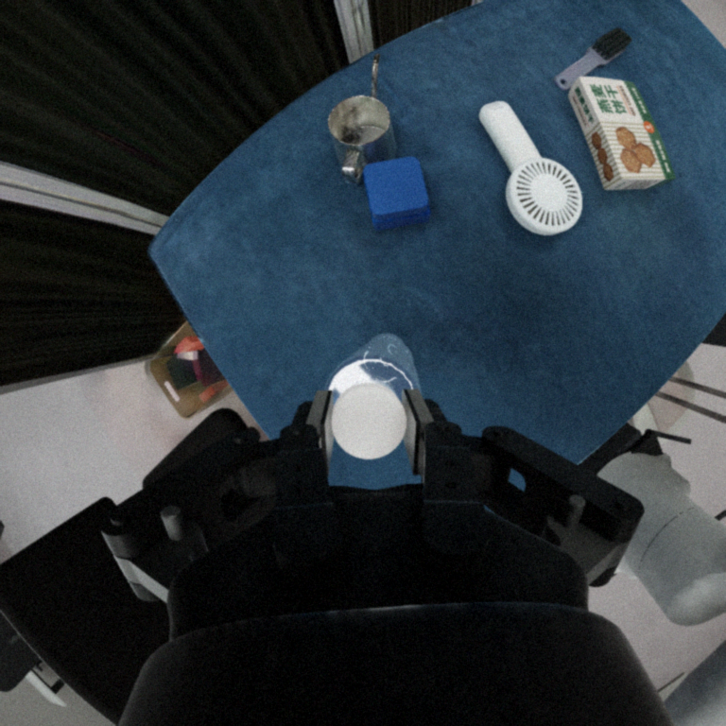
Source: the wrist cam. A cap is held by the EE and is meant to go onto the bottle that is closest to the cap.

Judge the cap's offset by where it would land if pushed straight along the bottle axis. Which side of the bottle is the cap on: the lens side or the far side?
the lens side
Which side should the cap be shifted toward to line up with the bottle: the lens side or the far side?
the far side
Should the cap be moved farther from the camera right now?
Yes
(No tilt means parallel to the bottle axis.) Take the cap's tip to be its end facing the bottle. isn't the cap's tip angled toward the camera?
no
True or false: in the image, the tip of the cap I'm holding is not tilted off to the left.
False
